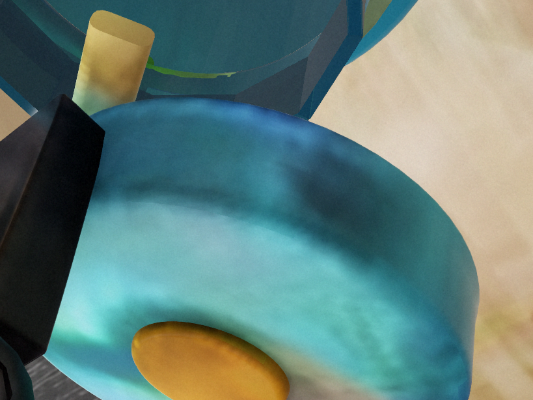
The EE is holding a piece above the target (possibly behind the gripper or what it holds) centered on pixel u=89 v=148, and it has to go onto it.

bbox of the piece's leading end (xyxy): [38, 92, 479, 381]
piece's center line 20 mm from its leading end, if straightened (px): (222, 378)
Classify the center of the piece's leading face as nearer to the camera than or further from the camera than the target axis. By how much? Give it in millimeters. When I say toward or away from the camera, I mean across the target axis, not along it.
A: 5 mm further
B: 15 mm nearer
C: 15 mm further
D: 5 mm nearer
A
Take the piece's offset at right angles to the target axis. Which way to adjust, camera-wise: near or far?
Near.
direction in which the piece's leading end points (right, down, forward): [0.27, -0.72, 0.64]
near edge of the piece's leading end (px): (320, 117)
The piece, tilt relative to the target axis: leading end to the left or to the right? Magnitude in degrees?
right, 5°
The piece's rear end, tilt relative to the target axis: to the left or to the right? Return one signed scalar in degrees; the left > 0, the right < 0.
5
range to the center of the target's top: 11.6 cm
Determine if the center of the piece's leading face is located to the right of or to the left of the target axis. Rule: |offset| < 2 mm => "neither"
right
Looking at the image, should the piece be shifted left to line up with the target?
Yes
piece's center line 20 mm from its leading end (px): (207, 380)
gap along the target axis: 9 mm
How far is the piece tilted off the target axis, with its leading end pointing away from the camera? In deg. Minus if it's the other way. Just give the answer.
-5
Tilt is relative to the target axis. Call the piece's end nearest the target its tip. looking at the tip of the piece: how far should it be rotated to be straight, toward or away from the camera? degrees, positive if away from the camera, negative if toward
+5°
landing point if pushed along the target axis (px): (253, 223)
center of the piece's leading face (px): (244, 265)
